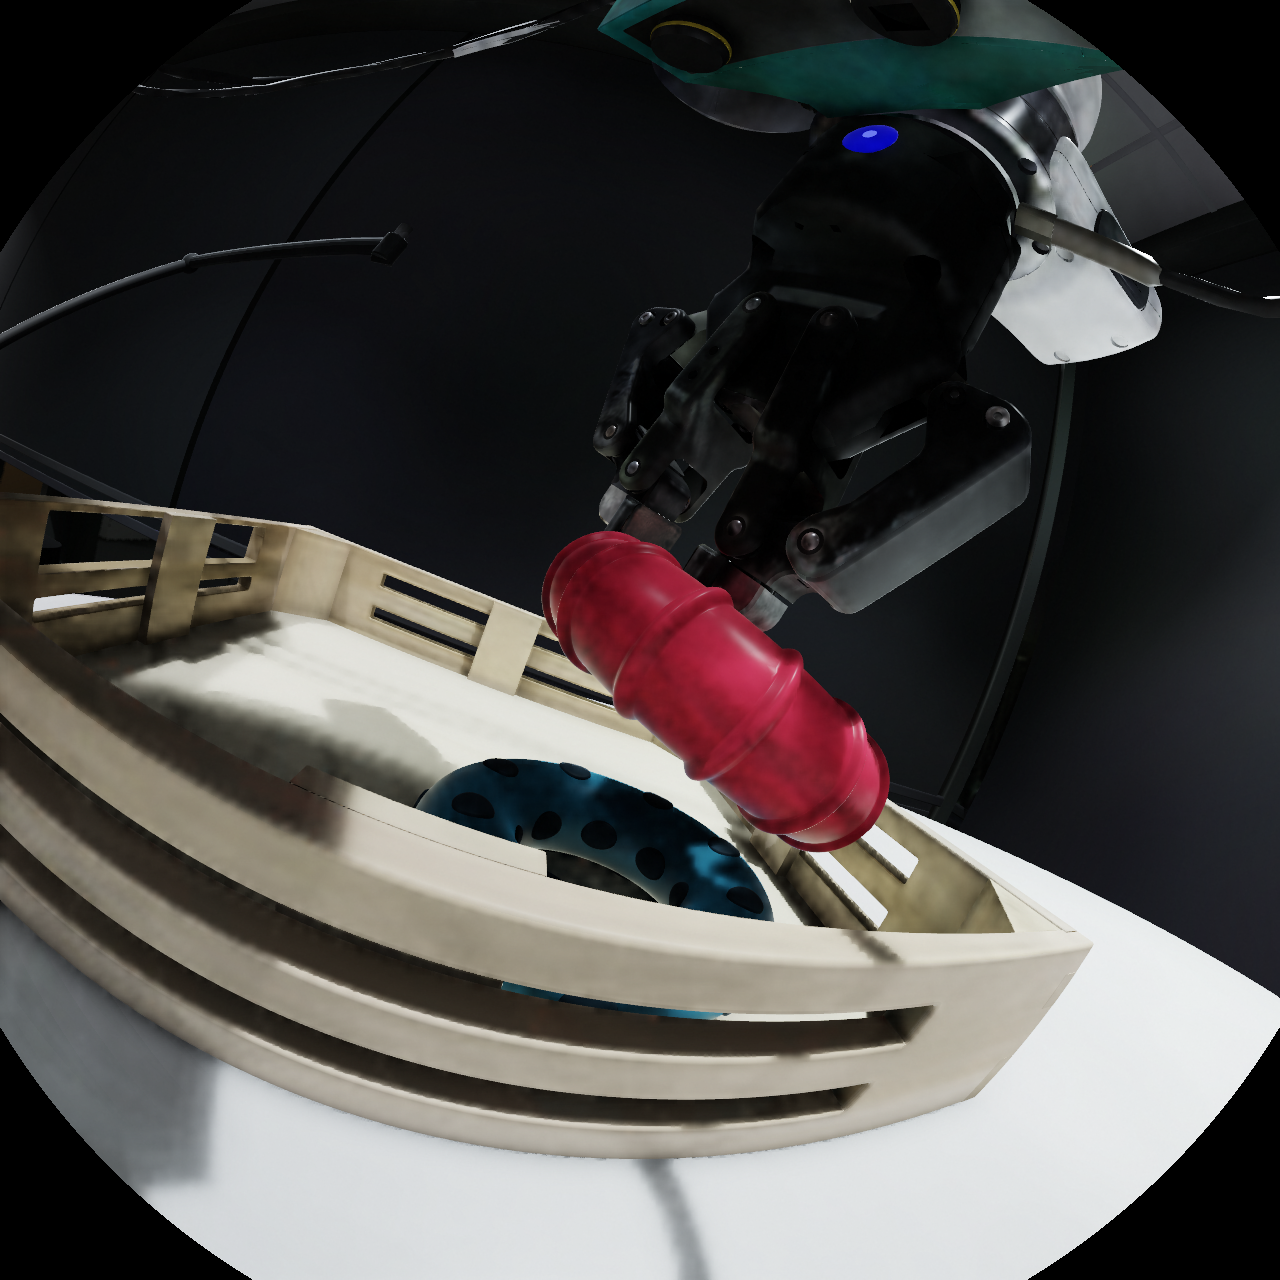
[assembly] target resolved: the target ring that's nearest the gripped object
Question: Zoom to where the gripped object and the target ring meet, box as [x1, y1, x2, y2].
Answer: [430, 490, 990, 1050]
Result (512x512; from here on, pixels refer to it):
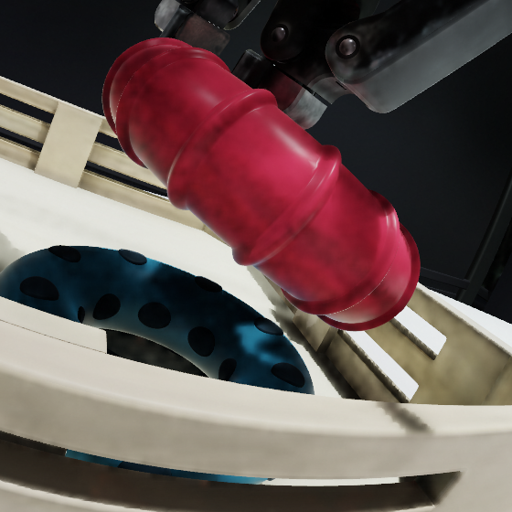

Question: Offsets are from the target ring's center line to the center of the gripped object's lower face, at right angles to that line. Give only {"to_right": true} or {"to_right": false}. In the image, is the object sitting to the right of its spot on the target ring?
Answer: {"to_right": true}

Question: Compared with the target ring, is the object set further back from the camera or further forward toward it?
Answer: Further back

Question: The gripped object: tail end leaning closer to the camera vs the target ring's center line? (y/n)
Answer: No

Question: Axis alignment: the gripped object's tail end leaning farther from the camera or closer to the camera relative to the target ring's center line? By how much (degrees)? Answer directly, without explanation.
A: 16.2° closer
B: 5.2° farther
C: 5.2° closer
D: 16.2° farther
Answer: B
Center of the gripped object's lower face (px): (224, 225)
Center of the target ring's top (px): (170, 310)
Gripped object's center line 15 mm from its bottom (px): (262, 182)
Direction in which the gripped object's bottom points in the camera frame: [-0.66, 0.75, 0.02]
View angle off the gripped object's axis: 83.6°

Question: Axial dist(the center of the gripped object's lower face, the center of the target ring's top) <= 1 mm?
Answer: No
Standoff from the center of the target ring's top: 26.9 mm
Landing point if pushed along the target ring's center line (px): (185, 311)
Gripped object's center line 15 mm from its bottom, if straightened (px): (246, 172)
